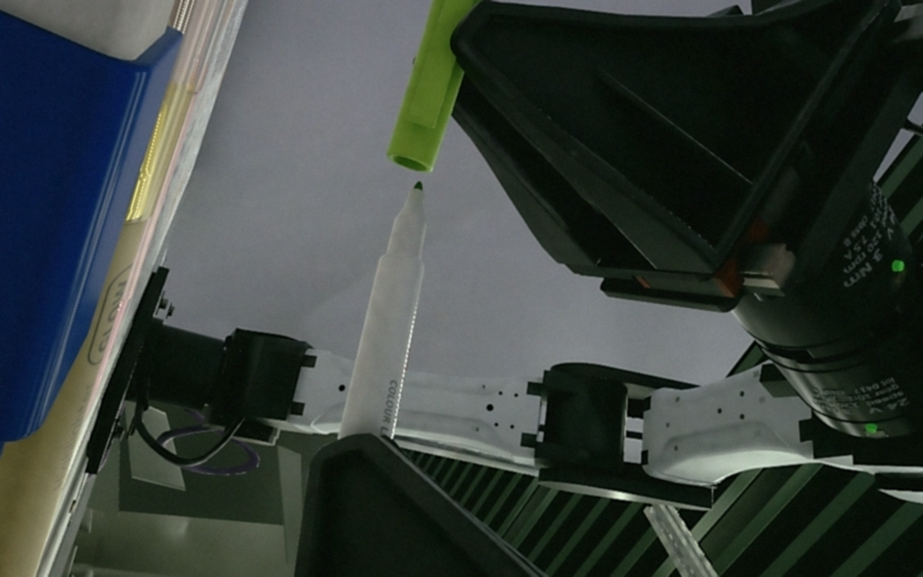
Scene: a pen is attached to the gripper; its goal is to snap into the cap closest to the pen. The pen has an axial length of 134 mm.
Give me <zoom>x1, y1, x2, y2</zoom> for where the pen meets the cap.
<zoom>330, 120, 480, 270</zoom>
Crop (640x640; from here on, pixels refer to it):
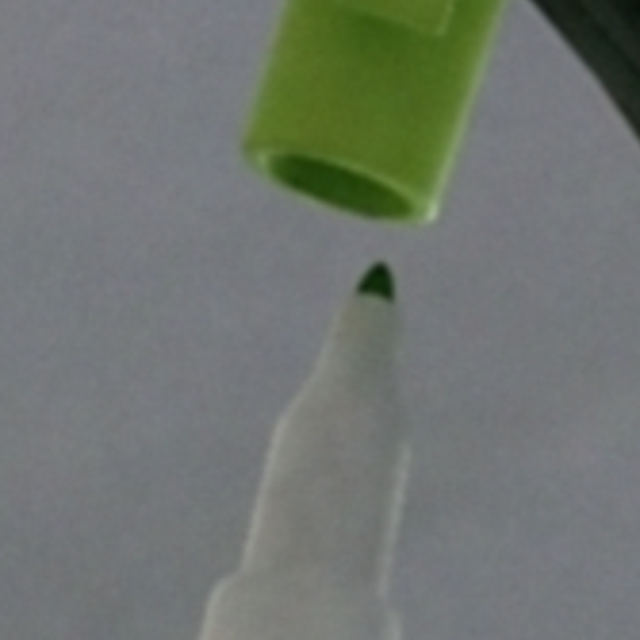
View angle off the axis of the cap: 77°

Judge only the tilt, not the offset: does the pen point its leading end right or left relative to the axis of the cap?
Left

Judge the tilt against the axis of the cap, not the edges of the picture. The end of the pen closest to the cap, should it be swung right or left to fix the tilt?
It should be swung right.
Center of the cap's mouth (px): [337, 184]

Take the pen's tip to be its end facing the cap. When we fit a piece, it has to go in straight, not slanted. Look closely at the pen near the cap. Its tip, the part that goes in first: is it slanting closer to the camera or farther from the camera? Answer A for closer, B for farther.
B

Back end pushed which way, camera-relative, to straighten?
Away from the camera.
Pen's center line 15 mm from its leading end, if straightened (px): [301, 516]
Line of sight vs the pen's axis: 52°
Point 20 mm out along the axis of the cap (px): [224, 538]
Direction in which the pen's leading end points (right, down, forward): [0.13, -0.86, 0.49]

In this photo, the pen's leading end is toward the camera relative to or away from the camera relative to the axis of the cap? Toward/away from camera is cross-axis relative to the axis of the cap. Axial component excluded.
Away

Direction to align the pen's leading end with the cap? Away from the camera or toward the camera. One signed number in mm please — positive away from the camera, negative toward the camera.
-6.6
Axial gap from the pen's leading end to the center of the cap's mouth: 1.9 mm
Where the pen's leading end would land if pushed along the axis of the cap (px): [392, 231]
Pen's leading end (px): [382, 263]
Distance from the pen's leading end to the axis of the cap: 7.5 mm
